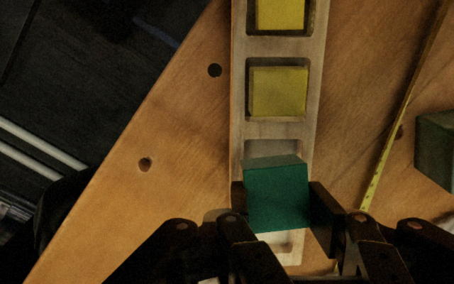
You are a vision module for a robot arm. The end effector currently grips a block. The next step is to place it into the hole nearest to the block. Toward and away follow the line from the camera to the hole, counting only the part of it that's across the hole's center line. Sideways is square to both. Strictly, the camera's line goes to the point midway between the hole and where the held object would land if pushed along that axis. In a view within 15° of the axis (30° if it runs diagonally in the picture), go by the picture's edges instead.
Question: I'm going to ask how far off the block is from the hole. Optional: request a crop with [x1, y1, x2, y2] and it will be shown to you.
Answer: [190, 90, 330, 230]
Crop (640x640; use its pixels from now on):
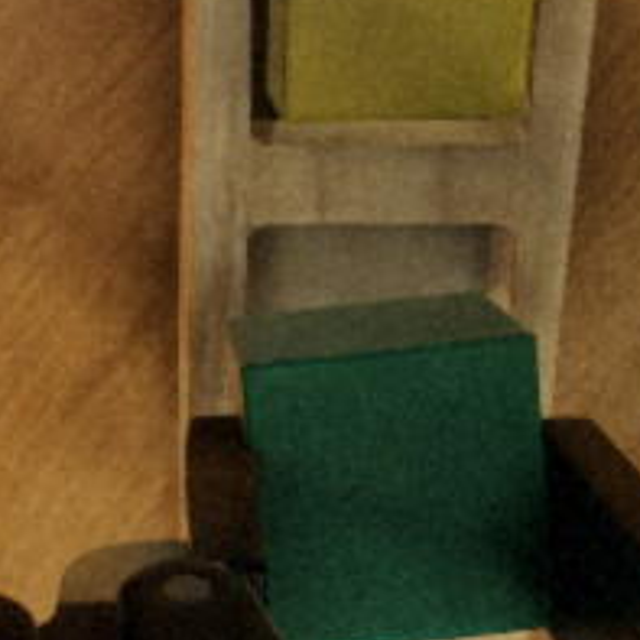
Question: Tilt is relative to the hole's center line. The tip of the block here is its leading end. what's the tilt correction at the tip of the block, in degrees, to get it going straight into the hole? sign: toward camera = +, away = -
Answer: +10°
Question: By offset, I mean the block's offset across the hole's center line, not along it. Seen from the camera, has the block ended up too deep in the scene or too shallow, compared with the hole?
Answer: Too shallow
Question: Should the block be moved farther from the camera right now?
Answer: Yes
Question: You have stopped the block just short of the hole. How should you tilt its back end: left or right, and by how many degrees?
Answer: Left, 4°
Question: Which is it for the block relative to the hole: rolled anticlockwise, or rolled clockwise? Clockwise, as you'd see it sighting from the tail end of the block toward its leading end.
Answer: anticlockwise
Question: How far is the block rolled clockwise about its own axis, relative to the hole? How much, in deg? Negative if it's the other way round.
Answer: -6
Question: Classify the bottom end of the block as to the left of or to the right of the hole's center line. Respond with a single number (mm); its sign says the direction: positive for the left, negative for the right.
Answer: +5.2
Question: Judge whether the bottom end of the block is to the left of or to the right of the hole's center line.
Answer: left
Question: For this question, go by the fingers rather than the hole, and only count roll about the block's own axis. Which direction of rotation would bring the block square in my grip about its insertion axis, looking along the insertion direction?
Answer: Clockwise
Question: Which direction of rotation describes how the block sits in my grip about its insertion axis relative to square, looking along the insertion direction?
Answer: Counterclockwise
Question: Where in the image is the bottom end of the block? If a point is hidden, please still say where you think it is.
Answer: (363, 434)
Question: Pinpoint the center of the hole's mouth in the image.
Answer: (374, 353)
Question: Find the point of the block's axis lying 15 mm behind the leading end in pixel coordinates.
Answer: (386, 474)
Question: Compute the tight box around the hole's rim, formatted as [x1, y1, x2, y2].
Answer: [238, 223, 519, 475]
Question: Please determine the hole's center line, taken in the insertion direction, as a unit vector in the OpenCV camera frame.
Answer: [-0.04, -0.35, 0.94]
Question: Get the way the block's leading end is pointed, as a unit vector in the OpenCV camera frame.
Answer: [-0.04, -0.17, 0.98]
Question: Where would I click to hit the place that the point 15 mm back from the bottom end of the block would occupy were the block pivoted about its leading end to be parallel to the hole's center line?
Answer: (385, 497)
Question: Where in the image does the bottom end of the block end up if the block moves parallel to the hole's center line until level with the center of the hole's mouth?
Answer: (330, 339)
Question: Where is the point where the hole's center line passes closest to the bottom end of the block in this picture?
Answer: (413, 449)
